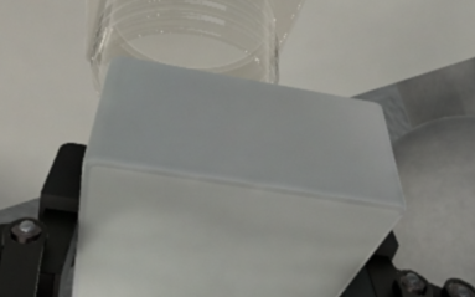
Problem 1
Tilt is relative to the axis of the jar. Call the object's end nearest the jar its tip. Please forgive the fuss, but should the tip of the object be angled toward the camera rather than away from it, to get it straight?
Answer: Yes
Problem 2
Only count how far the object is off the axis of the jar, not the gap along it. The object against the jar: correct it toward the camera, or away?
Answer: toward the camera
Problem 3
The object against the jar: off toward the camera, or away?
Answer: away
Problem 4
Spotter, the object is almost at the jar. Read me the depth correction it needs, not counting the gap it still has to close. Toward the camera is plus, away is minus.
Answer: +3 mm
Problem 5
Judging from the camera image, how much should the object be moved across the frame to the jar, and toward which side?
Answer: 11 mm toward the left
